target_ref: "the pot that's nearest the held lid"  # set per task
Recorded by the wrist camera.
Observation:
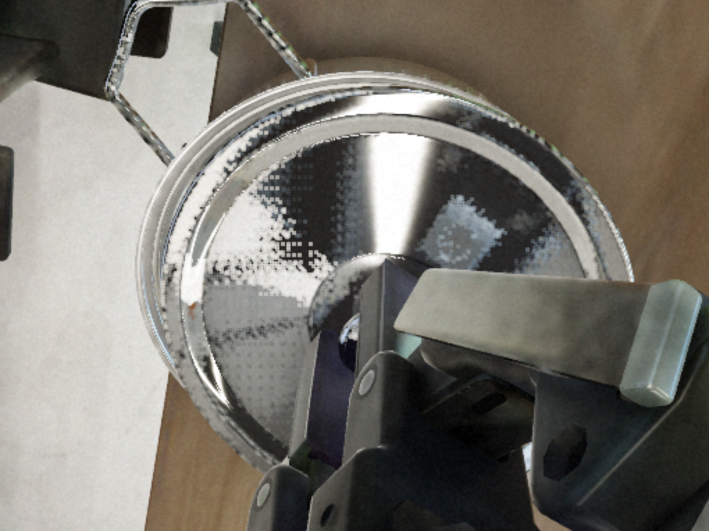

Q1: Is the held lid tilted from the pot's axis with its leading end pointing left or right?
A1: Right
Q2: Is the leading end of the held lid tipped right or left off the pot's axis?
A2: Right
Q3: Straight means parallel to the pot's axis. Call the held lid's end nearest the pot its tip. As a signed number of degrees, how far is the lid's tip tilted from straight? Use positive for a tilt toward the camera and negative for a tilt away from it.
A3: -8°
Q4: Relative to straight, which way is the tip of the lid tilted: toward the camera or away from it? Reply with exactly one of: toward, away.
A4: away
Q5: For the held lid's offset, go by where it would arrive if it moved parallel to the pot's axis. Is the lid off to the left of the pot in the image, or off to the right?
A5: It's off to the right.
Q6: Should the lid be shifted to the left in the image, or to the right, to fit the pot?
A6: It should be shifted to the left.
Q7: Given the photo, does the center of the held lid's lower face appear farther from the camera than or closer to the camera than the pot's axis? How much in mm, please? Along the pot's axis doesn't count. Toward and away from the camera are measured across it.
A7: 0 mm
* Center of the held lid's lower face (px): [390, 323]
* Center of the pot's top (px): [364, 295]
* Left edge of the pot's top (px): [136, 299]
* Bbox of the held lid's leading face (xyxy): [162, 86, 636, 514]
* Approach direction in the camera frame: [0.00, -0.56, 0.83]
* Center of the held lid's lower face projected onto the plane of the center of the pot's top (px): [389, 295]
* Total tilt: 12°
